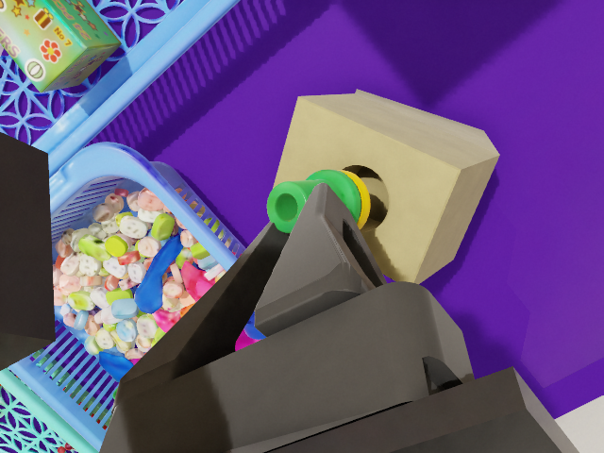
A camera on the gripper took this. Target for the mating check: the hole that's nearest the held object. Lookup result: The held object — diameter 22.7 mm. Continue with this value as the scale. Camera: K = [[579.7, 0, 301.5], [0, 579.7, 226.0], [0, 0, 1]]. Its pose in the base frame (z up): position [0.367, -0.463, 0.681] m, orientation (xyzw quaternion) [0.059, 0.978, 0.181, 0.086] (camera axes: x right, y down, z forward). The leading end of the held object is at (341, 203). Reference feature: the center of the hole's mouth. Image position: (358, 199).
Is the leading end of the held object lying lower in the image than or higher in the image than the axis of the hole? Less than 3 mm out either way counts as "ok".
ok
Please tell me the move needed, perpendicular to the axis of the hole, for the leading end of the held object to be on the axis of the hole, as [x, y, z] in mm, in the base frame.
[2.3, 1.2, -0.8]
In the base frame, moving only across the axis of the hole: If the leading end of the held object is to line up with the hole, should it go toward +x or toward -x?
+x
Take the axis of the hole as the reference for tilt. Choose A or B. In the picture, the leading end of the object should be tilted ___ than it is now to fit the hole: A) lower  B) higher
B
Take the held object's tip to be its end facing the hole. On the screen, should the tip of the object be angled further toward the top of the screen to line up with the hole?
Yes
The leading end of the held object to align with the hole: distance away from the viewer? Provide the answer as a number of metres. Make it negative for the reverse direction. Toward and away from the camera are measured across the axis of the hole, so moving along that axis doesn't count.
0.0027
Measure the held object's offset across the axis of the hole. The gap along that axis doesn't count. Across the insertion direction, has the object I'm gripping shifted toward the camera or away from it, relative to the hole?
It has shifted toward the camera.
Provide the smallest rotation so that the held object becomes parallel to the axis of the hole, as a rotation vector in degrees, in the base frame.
[-7, -1, 3]
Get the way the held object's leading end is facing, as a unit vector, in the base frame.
[-0.42, 0.30, -0.86]
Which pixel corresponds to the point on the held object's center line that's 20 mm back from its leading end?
(308, 206)
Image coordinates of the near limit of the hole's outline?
(387, 189)
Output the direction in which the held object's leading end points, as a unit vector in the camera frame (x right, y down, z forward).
[0.58, -0.07, 0.81]
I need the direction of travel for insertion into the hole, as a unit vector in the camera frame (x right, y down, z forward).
[0.56, -0.21, 0.80]
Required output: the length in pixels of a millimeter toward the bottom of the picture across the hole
2.8
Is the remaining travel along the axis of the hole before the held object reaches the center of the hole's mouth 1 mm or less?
no
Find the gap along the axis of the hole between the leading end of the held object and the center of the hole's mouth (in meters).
0.0158
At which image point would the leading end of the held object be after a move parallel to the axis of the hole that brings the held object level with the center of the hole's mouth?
(363, 195)
